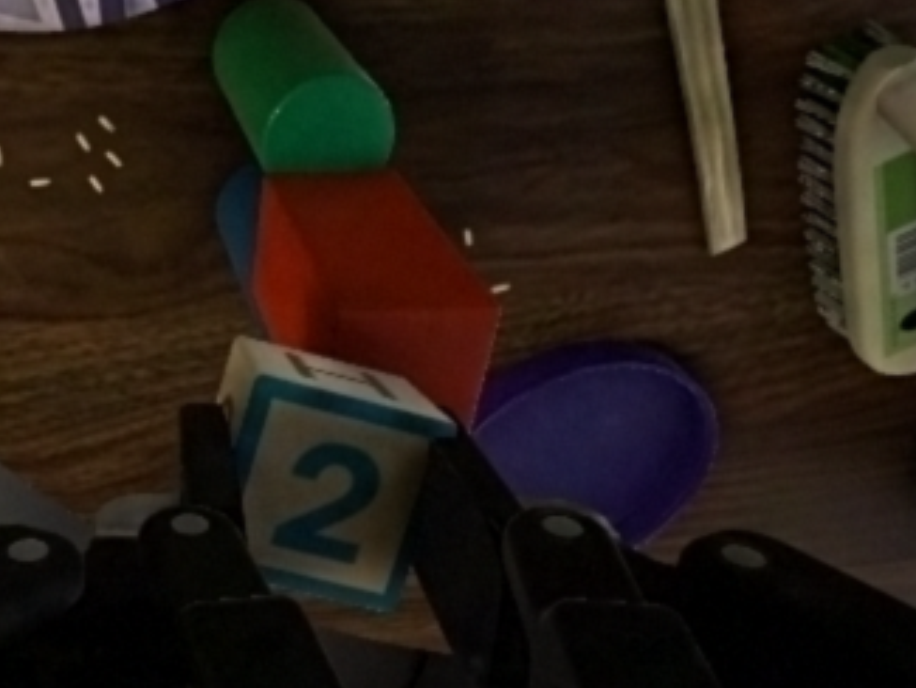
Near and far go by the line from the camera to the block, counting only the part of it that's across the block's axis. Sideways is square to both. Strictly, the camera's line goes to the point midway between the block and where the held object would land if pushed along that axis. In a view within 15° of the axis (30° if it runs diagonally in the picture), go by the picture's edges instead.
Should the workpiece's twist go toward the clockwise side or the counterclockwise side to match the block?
counterclockwise
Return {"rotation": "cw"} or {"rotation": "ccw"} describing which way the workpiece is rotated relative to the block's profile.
{"rotation": "cw"}
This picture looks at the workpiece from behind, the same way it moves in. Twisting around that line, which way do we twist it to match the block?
Counterclockwise.
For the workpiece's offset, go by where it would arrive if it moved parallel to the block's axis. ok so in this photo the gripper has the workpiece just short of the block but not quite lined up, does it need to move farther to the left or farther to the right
farther to the right
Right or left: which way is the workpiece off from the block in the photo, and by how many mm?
Left, 21.6 mm
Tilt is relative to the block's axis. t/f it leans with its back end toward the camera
true
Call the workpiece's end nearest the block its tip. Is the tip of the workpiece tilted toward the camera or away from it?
away
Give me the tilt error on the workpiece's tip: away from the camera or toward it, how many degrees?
Away from the camera, 22°
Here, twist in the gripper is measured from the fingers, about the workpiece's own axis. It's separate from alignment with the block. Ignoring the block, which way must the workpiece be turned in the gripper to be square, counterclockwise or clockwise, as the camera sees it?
It must be turned counterclockwise in the gripper.
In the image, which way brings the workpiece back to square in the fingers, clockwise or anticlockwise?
anticlockwise
